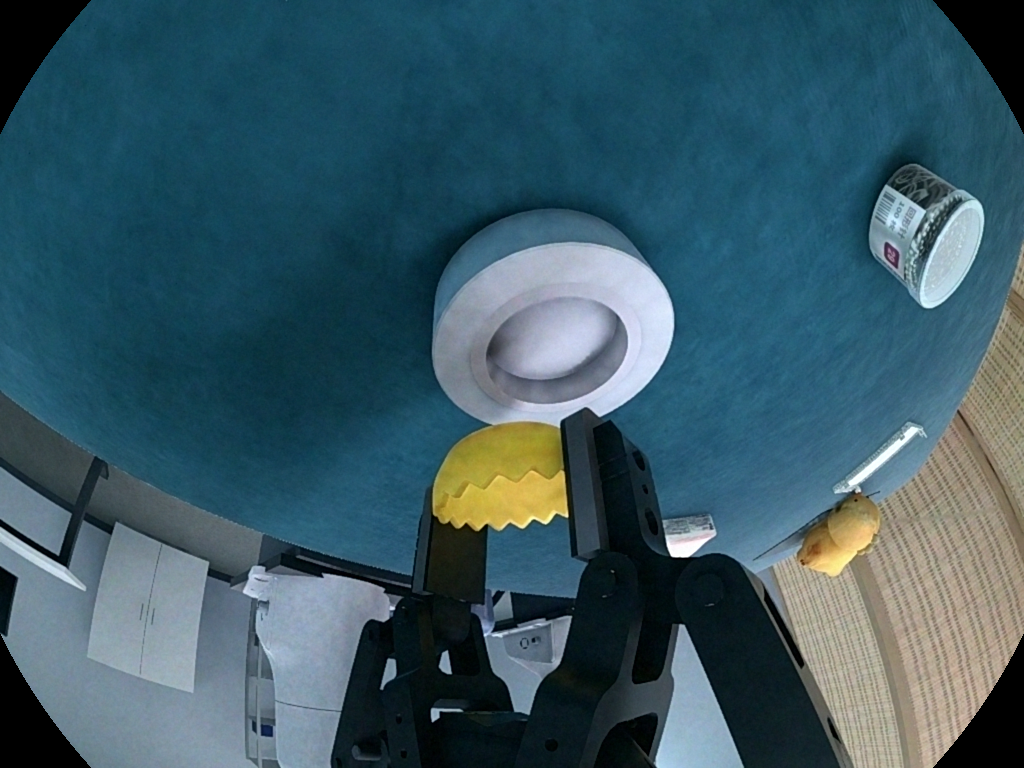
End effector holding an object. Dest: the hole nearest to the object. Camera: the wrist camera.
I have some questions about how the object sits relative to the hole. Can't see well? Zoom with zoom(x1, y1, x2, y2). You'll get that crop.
zoom(260, 240, 700, 680)
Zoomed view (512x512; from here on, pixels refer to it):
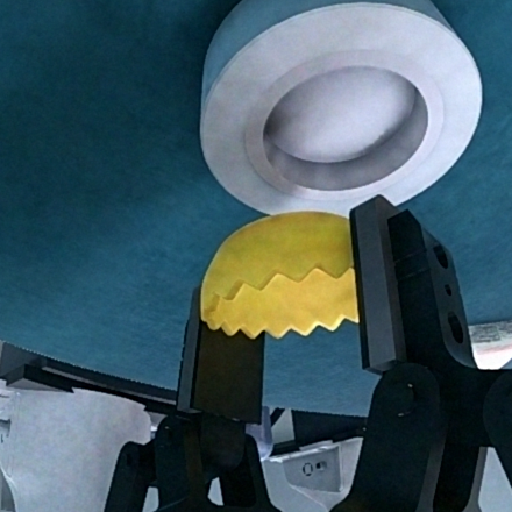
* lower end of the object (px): [291, 236]
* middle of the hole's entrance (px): [347, 135]
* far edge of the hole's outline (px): [354, 188]
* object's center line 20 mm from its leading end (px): [302, 311]
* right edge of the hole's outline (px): [428, 119]
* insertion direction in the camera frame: [-0.12, -0.72, 0.68]
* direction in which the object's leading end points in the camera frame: [-0.14, -0.81, 0.56]
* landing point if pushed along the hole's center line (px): [281, 169]

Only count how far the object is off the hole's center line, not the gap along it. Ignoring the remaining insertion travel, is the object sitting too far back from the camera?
Yes.

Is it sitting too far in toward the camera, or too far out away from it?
Too far out away from it

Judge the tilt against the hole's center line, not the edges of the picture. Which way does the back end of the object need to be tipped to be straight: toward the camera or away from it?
The back end needs to be tipped toward the camera.

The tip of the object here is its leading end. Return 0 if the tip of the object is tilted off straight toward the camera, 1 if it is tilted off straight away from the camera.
0
